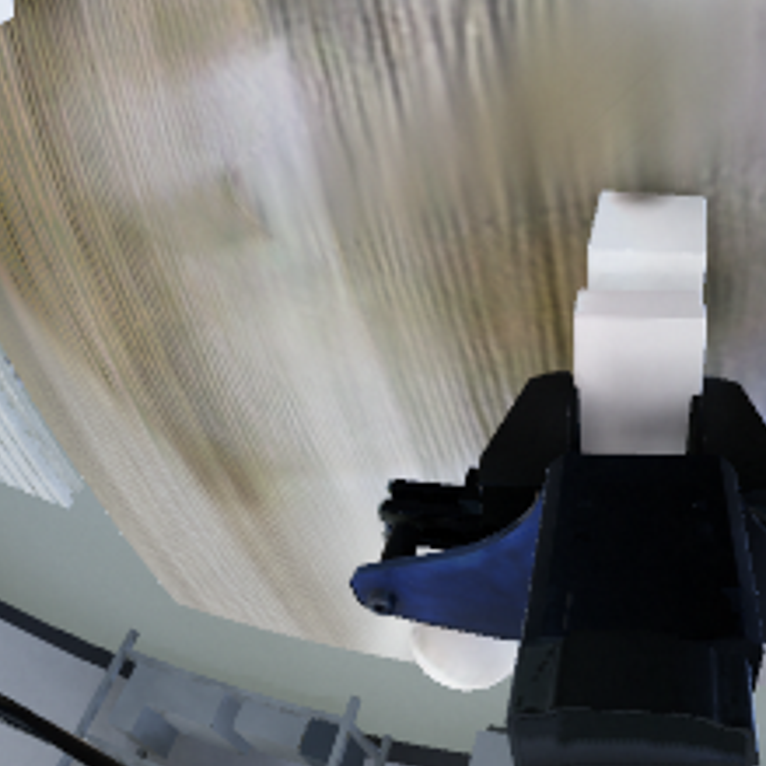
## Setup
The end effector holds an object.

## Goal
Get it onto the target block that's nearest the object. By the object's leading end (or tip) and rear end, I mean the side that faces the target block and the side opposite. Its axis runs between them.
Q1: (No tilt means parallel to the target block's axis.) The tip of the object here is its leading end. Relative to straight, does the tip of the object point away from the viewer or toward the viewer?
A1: away
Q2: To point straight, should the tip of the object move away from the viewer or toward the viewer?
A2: toward
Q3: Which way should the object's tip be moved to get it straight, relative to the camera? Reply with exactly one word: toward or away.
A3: toward
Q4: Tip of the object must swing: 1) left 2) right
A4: 2
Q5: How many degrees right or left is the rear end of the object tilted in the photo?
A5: 3° right.
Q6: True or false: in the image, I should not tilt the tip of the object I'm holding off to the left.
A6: True
